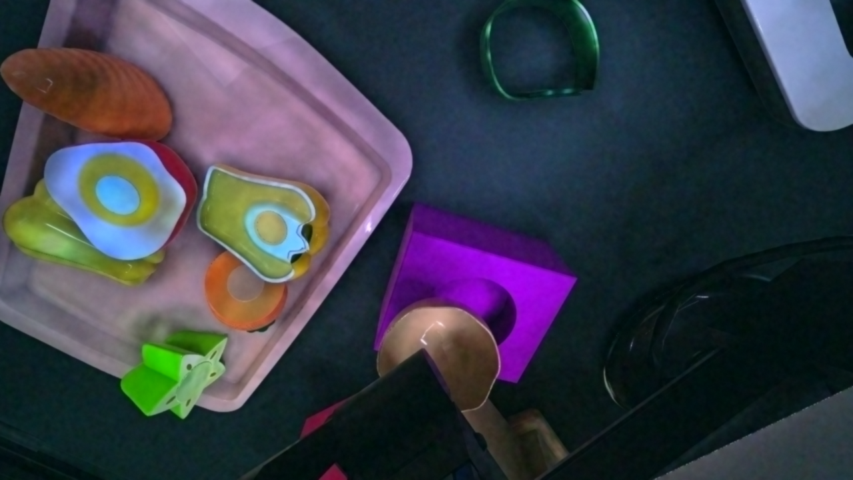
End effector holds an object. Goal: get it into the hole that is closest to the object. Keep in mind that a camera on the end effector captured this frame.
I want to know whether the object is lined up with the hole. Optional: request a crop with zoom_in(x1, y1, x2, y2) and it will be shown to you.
zoom_in(270, 170, 580, 480)
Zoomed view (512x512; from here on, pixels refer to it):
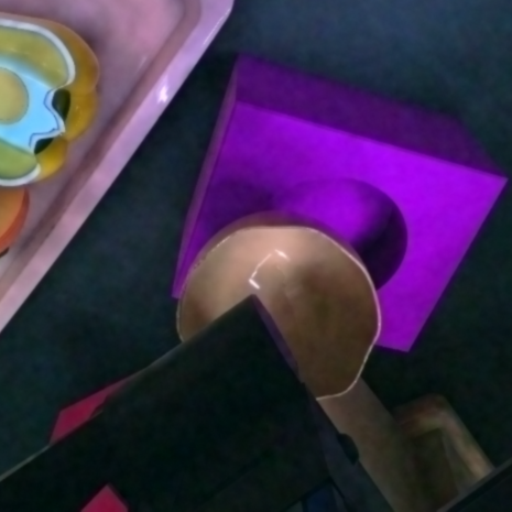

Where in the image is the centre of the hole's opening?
(327, 245)

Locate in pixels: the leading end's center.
(277, 263)

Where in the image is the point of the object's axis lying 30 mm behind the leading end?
(278, 323)

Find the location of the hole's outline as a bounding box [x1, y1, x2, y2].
[248, 176, 407, 306]

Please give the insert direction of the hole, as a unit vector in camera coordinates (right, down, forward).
[-0.01, -0.41, 0.91]

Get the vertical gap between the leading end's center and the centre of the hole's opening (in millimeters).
5.4 mm

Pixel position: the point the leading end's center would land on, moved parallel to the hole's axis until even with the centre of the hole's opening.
(276, 250)

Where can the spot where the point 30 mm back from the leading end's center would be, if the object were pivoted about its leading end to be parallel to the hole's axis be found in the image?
(283, 351)

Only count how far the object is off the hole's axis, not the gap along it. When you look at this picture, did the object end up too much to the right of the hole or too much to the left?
left

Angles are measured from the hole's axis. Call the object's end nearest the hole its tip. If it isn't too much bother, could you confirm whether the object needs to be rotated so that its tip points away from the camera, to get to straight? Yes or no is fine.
No

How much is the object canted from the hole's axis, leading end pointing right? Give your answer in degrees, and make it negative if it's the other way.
0
